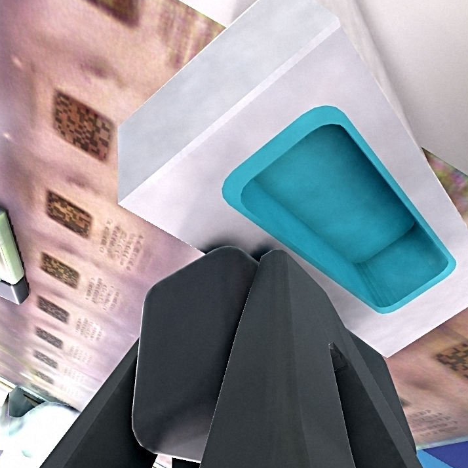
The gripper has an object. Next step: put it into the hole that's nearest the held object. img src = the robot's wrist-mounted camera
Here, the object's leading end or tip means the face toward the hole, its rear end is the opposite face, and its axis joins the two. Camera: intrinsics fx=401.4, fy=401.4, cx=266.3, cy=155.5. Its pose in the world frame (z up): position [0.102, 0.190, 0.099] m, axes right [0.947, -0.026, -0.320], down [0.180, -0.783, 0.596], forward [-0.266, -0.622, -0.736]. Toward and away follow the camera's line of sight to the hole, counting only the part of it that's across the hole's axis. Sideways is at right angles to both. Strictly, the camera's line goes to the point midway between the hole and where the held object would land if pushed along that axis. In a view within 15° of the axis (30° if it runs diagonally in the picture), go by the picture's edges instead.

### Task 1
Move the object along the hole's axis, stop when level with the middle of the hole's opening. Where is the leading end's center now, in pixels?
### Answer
(276, 301)
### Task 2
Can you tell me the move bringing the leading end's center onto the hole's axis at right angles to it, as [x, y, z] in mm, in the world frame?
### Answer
[14.5, 12.3, -10.4]
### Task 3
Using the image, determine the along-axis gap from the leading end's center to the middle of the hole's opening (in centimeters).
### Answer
0.46 cm
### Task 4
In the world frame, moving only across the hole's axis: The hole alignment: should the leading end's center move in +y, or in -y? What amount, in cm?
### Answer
+y, 1.23 cm
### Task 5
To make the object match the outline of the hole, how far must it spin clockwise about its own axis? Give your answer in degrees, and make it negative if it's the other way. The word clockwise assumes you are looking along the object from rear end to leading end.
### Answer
-2
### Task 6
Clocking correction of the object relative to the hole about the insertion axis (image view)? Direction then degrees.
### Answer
CCW 2 deg
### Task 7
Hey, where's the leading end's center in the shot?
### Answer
(283, 321)
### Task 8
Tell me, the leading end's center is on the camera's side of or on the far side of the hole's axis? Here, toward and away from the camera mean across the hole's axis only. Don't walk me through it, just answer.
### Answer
far side
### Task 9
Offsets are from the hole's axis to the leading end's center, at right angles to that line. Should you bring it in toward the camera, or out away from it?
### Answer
In toward the camera
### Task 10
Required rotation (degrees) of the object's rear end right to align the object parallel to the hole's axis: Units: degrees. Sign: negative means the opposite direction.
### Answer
9
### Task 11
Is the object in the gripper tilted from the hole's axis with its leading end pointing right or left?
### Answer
right
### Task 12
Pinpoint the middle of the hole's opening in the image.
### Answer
(365, 238)
